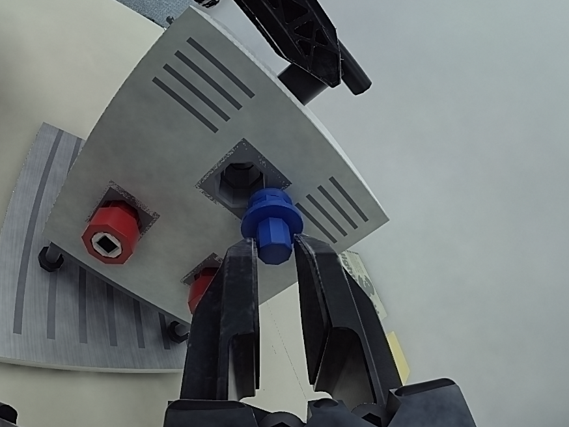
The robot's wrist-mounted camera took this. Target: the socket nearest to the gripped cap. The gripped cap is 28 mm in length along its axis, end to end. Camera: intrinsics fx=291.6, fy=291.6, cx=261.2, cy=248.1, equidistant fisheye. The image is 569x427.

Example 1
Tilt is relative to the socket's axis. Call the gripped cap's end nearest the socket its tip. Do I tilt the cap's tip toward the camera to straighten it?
No.
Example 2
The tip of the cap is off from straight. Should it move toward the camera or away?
away
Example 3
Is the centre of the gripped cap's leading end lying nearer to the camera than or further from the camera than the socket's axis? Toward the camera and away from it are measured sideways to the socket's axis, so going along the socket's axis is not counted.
further
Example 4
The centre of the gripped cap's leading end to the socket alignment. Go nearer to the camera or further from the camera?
nearer
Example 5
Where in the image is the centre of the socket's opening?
(241, 185)
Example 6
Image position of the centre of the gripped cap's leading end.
(269, 203)
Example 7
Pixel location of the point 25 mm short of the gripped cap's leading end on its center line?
(274, 248)
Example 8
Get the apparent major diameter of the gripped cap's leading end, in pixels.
42 px
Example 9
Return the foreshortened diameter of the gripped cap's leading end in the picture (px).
33 px
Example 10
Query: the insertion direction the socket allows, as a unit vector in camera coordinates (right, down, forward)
[-0.04, -0.66, 0.75]
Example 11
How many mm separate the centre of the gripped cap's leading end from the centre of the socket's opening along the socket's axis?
2.0 mm
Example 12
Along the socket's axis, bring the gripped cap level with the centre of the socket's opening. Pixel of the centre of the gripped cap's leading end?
(269, 200)
